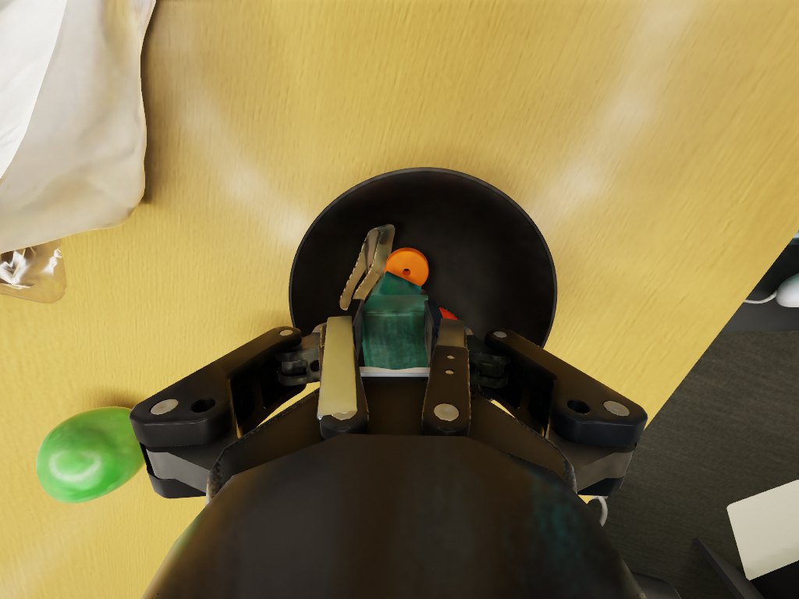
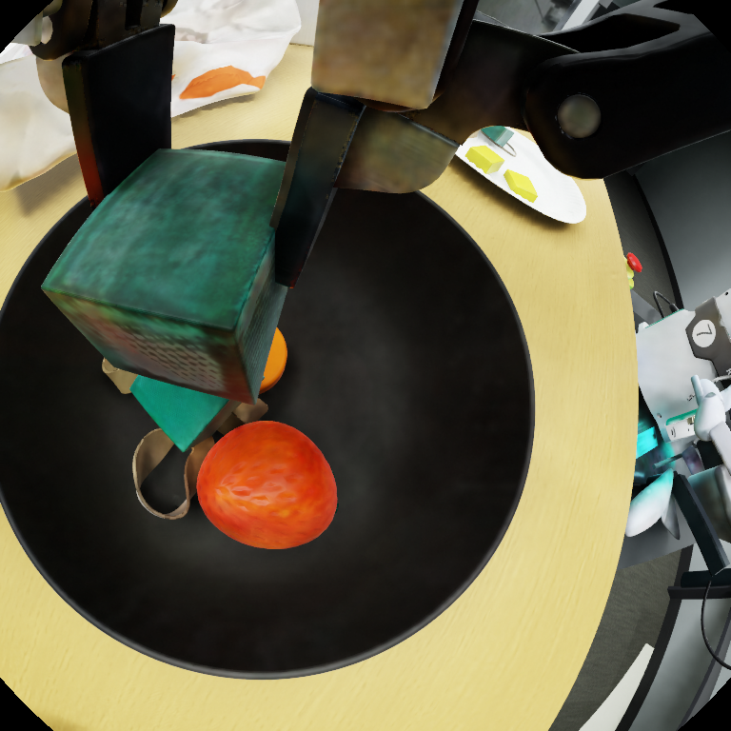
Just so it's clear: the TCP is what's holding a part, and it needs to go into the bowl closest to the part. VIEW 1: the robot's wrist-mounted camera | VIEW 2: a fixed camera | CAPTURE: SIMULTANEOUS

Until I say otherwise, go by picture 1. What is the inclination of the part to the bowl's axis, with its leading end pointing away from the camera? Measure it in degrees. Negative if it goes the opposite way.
1.5
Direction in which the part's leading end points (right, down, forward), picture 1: [0.11, -0.34, 0.93]
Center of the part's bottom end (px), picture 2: (205, 310)
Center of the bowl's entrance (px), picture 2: (257, 317)
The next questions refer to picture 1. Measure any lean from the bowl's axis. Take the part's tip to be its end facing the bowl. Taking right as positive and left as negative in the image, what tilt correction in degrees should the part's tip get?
-3.3°
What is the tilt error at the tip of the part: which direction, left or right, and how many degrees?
Right, 3.3°
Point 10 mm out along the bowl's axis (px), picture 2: (257, 294)
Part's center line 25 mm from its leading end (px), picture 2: (184, 231)
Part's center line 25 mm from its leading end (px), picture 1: (396, 341)
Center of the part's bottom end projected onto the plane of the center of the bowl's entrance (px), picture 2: (208, 320)
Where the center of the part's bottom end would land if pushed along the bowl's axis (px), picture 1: (401, 319)
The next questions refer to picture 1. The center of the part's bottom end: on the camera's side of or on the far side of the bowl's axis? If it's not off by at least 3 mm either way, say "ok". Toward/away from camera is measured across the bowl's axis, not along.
Far side
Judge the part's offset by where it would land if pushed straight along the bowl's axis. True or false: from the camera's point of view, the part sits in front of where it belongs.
False
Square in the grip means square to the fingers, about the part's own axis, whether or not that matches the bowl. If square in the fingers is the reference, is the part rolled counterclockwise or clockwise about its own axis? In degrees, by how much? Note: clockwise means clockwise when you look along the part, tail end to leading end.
Counterclockwise, 5.0 degrees
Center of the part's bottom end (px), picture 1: (401, 323)
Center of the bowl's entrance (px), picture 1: (419, 313)
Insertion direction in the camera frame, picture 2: [-0.29, 0.37, 0.88]
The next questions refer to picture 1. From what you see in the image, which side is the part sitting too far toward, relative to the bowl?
The left
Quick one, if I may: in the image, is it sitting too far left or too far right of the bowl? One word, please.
left
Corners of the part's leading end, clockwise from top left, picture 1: (370, 295), (428, 293), (430, 349), (376, 350)
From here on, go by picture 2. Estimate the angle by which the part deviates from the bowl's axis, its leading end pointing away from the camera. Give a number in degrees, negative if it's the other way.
-3.0
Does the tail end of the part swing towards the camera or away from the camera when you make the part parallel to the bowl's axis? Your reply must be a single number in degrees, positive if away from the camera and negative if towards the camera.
-3.0
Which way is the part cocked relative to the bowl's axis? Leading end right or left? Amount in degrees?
Right, 2.1 degrees
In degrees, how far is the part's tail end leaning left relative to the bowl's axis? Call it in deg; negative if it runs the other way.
2.1
